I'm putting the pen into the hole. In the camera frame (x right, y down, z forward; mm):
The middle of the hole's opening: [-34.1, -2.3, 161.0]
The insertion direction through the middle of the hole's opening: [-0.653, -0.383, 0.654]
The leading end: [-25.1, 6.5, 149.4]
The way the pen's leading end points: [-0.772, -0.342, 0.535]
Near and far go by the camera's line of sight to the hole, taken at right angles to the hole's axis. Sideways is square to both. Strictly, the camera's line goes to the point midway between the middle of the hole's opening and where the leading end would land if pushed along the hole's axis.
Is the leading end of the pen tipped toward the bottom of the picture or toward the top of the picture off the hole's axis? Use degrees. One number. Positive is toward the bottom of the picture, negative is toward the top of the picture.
+6.8
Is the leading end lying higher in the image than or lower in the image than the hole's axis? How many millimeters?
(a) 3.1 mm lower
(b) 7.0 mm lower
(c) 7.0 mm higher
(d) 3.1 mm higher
a
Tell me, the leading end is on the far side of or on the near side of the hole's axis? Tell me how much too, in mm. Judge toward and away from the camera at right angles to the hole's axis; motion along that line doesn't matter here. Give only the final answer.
Near side, 0.3 mm
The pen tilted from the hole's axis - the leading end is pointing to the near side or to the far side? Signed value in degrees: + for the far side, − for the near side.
-7.3
